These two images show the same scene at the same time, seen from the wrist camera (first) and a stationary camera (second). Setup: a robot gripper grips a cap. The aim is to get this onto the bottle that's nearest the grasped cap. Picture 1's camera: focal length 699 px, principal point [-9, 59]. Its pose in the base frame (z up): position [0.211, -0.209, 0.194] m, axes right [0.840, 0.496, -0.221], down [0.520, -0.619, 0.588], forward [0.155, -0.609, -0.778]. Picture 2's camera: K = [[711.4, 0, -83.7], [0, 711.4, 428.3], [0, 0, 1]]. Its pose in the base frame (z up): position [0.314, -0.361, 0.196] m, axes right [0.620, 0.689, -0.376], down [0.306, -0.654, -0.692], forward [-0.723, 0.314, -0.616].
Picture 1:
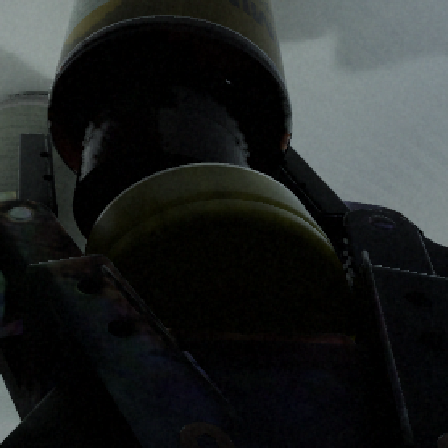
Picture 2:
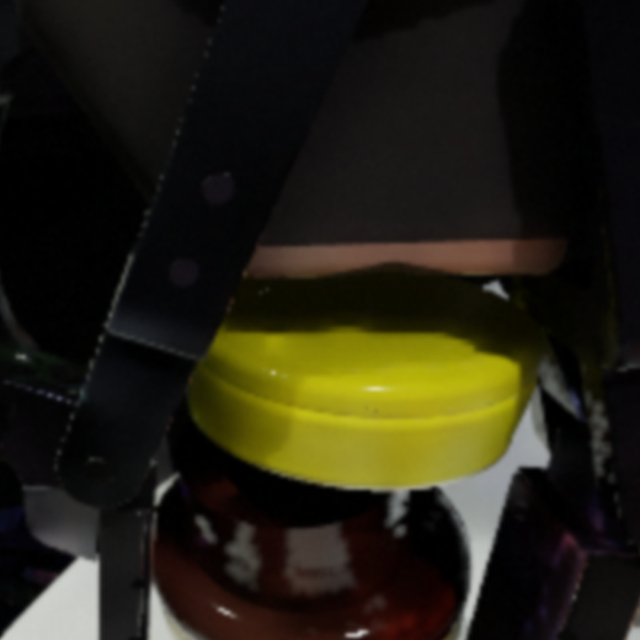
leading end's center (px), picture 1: [198, 261]
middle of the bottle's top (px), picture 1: [160, 216]
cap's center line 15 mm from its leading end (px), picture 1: [221, 326]
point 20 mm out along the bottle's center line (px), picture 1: [156, 312]
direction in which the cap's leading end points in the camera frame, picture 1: [0.04, -0.39, 0.92]
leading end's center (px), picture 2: [336, 406]
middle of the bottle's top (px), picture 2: [285, 444]
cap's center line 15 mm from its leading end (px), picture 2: [355, 308]
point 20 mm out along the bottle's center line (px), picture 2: [276, 345]
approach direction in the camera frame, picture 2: [0.38, 0.69, 0.62]
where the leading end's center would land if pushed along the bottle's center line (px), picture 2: [336, 444]
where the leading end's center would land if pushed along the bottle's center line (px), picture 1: [198, 225]

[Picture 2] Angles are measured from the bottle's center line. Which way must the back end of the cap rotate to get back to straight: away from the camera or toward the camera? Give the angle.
Toward the camera, 14.4°

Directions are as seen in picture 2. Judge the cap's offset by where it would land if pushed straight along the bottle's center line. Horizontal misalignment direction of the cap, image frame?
right

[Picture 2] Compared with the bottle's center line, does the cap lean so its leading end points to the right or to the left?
left

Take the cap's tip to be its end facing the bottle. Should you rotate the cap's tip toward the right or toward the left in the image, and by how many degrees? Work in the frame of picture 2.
Toward the right, 9.7°

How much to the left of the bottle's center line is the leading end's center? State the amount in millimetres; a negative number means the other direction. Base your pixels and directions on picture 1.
-6.7

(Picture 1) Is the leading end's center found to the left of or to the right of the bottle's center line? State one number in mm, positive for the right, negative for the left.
6.7

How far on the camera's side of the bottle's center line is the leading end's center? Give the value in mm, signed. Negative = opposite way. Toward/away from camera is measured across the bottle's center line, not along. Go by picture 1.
-1.6

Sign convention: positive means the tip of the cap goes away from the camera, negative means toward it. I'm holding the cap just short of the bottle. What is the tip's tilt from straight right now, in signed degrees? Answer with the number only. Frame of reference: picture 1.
12.5

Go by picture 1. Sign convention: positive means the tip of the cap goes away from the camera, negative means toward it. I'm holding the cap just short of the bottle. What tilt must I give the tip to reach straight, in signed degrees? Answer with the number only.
-12.5
